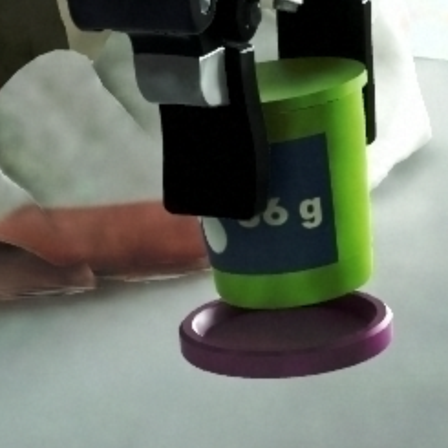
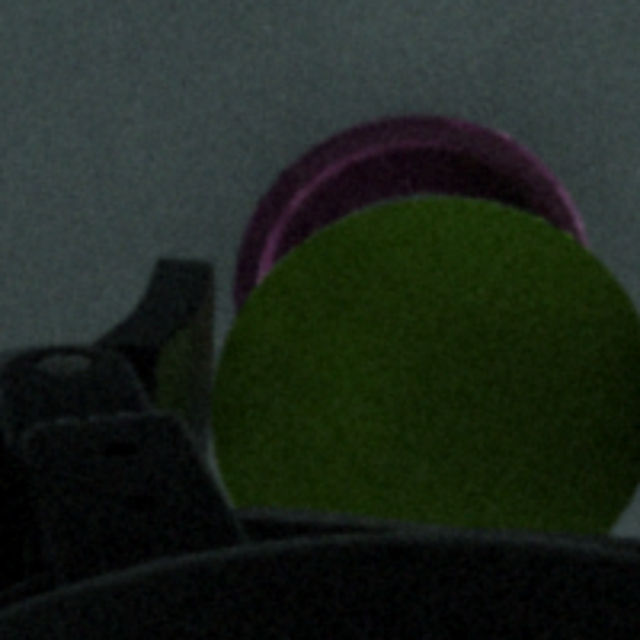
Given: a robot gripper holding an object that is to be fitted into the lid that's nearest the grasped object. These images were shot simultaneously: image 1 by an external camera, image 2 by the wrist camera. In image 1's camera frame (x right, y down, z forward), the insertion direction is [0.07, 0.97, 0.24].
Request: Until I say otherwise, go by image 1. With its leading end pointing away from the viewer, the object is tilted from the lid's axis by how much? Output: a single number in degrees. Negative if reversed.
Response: -1
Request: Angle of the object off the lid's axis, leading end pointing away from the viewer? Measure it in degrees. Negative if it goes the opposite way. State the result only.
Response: -1
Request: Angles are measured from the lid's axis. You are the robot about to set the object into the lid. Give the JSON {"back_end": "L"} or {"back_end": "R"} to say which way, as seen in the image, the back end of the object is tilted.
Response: {"back_end": "L"}
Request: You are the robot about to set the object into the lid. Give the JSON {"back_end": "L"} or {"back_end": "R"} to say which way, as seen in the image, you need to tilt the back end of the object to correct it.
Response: {"back_end": "R"}
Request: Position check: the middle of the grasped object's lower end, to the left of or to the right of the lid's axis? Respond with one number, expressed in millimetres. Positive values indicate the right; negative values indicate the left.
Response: 3
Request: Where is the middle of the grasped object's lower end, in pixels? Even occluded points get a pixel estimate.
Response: [295, 283]
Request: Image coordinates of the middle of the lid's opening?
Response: [285, 316]
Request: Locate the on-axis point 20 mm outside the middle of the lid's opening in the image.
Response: [278, 231]
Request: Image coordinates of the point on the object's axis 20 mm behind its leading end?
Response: [283, 197]
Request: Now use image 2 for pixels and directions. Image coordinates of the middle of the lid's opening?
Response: [412, 288]
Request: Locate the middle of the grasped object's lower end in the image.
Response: [419, 322]
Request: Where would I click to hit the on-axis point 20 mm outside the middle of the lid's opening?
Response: [415, 329]
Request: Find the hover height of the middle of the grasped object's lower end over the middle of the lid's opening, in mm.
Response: 8
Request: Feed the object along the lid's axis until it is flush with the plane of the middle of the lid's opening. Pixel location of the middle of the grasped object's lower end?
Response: [418, 307]
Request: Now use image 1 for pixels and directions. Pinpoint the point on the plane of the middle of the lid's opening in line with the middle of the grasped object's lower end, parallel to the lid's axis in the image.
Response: [297, 316]
